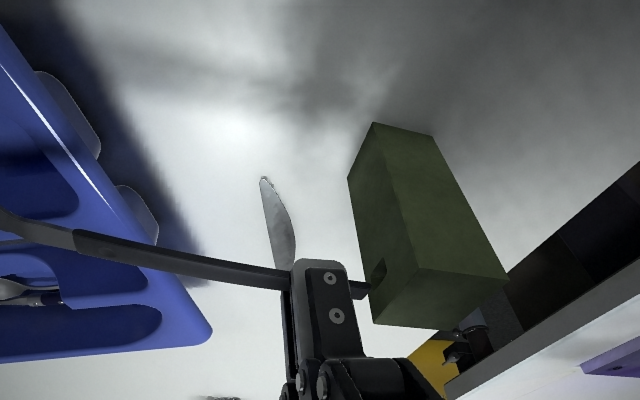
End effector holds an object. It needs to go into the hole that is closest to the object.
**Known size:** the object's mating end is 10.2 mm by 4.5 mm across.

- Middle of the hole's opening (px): (378, 274)
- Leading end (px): (367, 292)
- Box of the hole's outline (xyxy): [370, 257, 386, 290]
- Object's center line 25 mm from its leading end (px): (311, 281)
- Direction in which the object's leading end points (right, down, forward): [0.95, 0.23, 0.21]
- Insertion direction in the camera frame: [0.95, 0.17, 0.24]
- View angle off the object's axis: 67.2°
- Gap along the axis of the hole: 2.3 mm
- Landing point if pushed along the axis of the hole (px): (372, 293)

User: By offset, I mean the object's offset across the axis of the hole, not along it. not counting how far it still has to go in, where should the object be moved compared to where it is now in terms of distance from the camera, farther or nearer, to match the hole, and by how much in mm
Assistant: nearer, 4.0 mm

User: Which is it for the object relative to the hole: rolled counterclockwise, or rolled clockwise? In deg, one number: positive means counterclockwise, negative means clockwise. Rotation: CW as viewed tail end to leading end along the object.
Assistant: -1.3

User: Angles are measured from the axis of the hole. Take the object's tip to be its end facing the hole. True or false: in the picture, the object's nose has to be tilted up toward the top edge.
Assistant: True

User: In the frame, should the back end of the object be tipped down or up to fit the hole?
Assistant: down

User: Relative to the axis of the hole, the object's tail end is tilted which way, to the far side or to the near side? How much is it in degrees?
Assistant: 1.1° to the far side

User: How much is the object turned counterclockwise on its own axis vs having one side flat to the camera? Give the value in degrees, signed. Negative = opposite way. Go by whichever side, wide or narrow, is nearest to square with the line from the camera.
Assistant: 33.6
